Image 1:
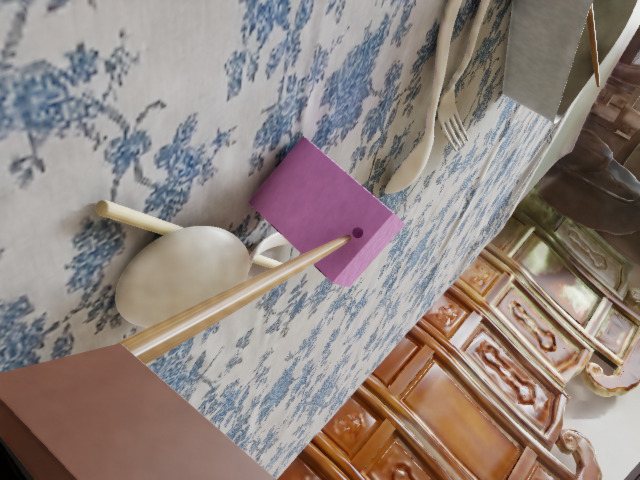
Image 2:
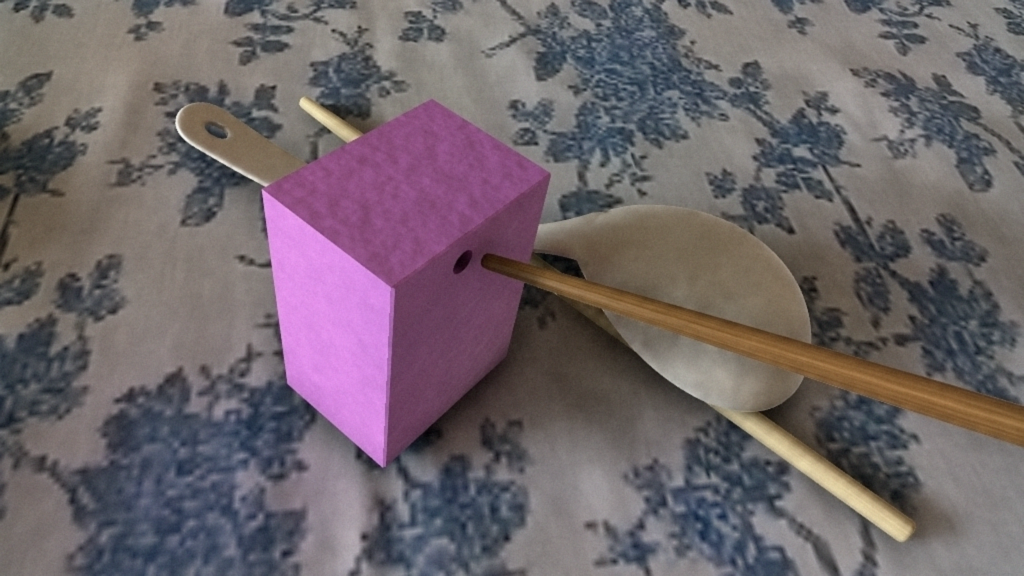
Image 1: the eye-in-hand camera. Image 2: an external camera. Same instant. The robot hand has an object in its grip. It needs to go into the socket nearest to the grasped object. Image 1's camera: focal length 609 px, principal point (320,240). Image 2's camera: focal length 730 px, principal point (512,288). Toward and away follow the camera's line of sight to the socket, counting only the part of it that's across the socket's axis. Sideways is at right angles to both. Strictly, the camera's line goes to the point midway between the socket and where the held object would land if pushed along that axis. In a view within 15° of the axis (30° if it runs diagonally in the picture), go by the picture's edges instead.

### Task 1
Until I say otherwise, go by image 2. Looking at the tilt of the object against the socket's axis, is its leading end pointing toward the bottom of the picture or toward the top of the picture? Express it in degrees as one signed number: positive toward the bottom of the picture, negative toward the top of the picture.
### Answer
17
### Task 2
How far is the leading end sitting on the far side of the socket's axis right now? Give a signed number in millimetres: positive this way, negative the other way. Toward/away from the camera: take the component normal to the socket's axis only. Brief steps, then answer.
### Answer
Image 2: leading end at (483,259), socket at (462,262)
Image 1: leading end at (348,237), socket at (357,232)
Let g be the gap along the axis, d the offset away from image 2's camera, and s the offset downward in image 2
s ≈ -2.5 mm
In image 2 it looks 2.8 mm out along the axis: 0.92 g + 0.4 d = 2.8
In image 1 it looks 2.3 mm out along the axis: 0.29 g + 0.84 d + 0.47 s = 2.3
Solving: g = 1.5 mm, d = 3.6 mm
So: 3.6
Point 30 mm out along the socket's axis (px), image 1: (339,221)
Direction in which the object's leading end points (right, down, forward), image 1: [0.32, -0.15, 0.94]
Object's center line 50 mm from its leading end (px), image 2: (761,345)
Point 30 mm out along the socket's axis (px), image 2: (599,359)
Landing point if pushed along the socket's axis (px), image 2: (477,255)
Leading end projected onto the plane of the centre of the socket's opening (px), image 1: (349,237)
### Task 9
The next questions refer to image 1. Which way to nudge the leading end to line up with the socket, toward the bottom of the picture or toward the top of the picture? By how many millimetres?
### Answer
Up, 3.9 mm
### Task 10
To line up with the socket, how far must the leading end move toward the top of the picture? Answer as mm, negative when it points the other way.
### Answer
3.9
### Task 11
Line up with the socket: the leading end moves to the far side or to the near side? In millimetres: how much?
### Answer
Near side, 2.1 mm
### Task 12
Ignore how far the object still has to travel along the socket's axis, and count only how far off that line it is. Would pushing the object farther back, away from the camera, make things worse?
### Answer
Yes
